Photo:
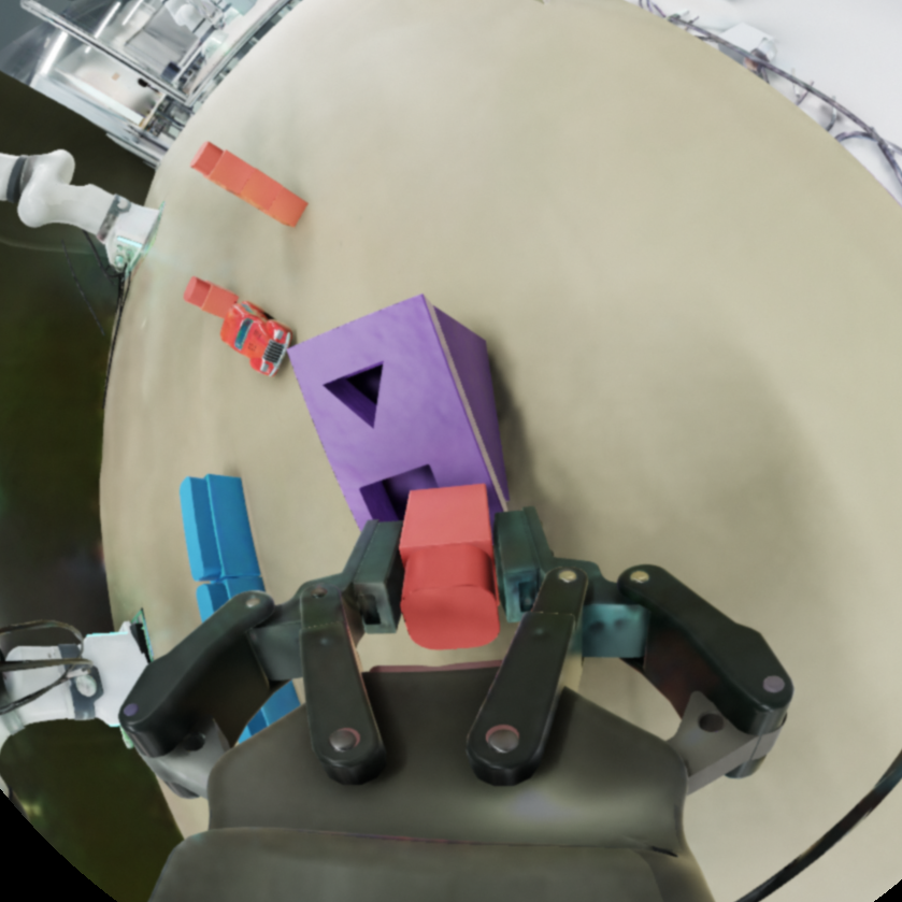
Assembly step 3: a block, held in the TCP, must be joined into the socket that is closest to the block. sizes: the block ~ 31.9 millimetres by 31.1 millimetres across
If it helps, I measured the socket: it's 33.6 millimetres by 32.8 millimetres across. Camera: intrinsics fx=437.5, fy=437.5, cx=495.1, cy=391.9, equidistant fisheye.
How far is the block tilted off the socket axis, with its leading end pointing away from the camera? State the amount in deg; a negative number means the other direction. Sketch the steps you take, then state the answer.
Leading end at [452, 519]
50 mm back along its center line: [451, 602]
If it were straight, that would be at [447, 579]
The difference has a component of 23.1 px away from the camera
At about 2.59 px/mm, that's 23.1 / 2.59 = 8.9 mm
Its back end leans asin(8.9 / 50) = 10° that way, so its leading end points toward the camera
Answer: -10

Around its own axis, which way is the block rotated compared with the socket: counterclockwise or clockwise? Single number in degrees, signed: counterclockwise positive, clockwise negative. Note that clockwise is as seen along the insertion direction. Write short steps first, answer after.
Across its leading end, its midline runs from [415, 522] to [489, 515]
Matched to the socket, that would run from [418, 529] to [487, 508]
So it's rolled about 14° clockwise
Answer: -14

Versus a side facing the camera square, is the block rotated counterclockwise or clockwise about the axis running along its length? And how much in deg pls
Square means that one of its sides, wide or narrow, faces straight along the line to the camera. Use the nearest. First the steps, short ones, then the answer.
Across its leading end, its midline runs from [415, 522] to [489, 515]
Square to the camera, that would run from [415, 518] to [489, 520]
So it's rolled about 9° counterclockwise
Answer: Counterclockwise, 9 deg

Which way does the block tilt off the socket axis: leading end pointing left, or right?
Left
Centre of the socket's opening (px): [408, 511]
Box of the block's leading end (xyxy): [409, 482, 492, 552]
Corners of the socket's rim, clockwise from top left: [358, 488], [429, 463], [458, 533], [389, 555]
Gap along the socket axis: 3.4 mm
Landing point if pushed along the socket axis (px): [452, 516]
